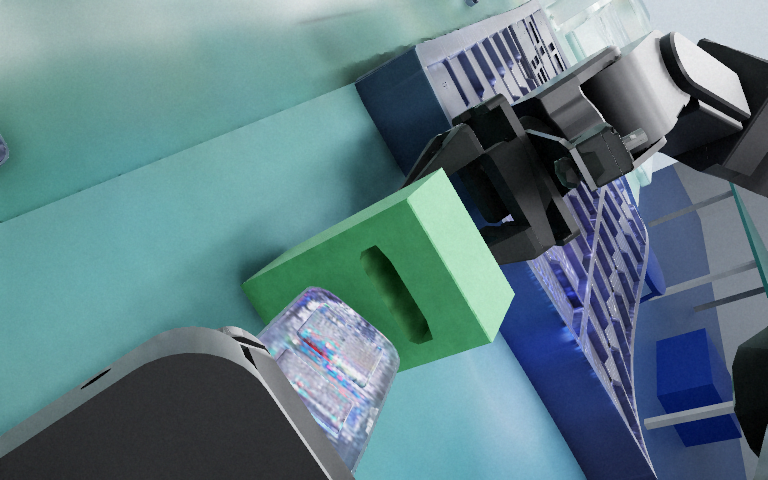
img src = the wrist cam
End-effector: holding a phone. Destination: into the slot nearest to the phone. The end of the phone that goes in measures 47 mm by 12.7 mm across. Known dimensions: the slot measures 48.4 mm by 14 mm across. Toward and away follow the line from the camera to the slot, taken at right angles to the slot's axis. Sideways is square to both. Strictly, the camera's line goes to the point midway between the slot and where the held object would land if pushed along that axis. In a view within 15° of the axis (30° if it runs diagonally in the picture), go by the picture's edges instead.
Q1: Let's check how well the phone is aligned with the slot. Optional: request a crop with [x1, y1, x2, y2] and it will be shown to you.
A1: [200, 220, 450, 470]
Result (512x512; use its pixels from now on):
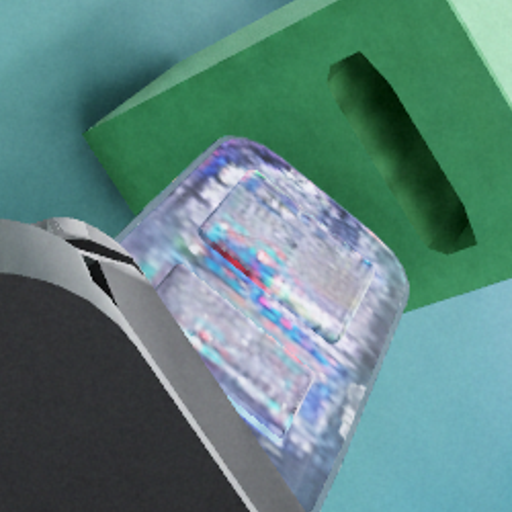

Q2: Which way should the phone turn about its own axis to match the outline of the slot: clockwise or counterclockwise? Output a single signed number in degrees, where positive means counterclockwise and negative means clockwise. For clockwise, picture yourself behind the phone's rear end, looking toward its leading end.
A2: -21.1

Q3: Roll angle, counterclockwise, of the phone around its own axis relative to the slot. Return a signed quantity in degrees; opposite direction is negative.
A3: 21.1

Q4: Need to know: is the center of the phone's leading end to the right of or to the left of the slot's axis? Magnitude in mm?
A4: 6.2 mm left

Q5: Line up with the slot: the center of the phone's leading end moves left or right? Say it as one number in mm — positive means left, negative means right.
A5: -6.2

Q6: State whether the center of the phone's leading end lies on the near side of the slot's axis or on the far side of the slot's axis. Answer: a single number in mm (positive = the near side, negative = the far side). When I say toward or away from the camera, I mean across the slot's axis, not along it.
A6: -4.9

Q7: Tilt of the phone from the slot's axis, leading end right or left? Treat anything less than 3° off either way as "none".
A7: Left

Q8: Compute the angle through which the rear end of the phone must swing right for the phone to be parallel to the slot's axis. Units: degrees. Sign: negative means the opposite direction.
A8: -4.0

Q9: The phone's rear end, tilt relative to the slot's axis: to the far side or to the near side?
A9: Near side

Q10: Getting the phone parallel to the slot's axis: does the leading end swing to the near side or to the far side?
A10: Near side
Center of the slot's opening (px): [401, 156]
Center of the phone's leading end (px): [316, 209]
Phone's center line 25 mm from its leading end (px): [275, 269]
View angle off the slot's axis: 36.7°
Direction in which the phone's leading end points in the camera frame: [0.24, -0.30, 0.92]

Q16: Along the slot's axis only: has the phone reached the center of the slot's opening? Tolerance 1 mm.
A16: No
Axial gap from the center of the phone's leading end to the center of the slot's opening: 24.5 mm
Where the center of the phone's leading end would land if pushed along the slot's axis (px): [367, 151]
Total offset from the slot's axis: 7.9 mm
